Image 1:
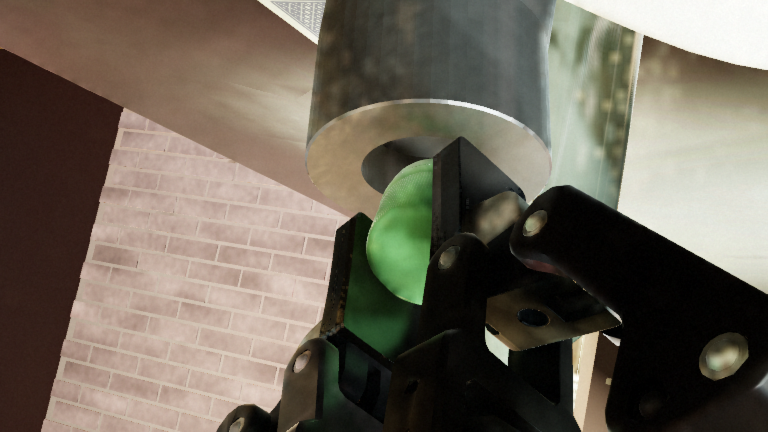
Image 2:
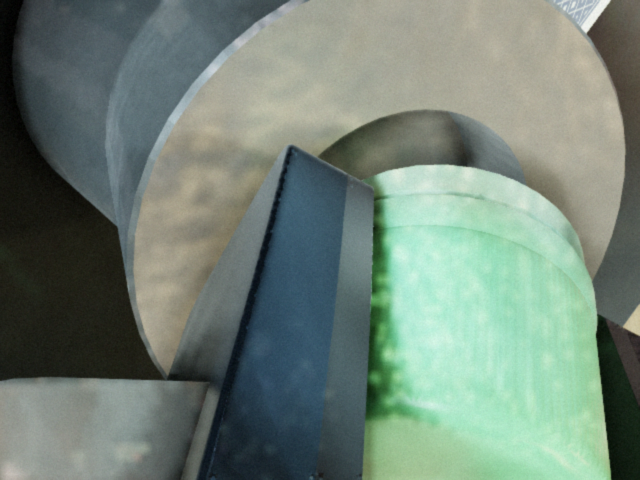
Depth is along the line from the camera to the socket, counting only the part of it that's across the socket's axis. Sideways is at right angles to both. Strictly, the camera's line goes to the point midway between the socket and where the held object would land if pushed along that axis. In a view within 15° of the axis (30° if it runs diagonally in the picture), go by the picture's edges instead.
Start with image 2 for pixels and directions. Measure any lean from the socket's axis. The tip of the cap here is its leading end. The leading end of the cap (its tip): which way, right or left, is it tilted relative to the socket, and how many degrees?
Right, 34°
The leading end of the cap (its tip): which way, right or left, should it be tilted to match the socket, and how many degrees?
Left, 34°
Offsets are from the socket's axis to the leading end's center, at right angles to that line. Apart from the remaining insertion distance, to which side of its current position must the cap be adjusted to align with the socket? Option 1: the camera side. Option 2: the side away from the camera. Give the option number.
2
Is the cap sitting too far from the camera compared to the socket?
No
